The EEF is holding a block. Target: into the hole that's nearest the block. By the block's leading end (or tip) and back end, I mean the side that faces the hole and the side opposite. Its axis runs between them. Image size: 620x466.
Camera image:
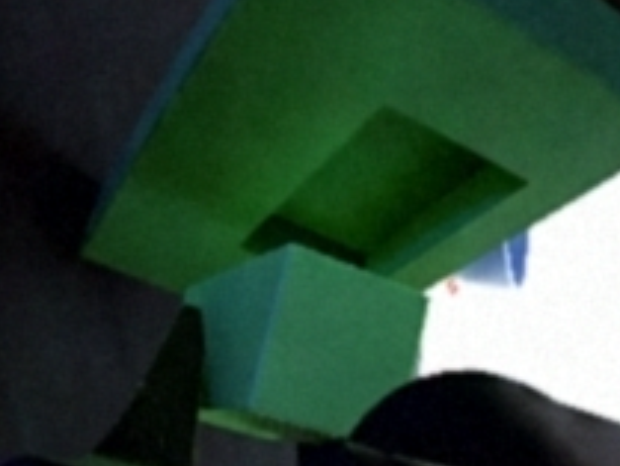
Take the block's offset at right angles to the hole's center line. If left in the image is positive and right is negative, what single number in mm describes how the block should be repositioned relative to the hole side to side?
-13 mm
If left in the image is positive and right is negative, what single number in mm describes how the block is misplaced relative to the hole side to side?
+13 mm
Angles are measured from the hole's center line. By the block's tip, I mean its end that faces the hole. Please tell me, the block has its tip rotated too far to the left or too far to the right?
Too far to the right.
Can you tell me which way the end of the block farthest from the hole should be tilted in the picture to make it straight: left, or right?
Right
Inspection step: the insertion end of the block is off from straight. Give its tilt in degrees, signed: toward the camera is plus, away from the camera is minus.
14°
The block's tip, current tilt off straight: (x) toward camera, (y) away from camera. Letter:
x
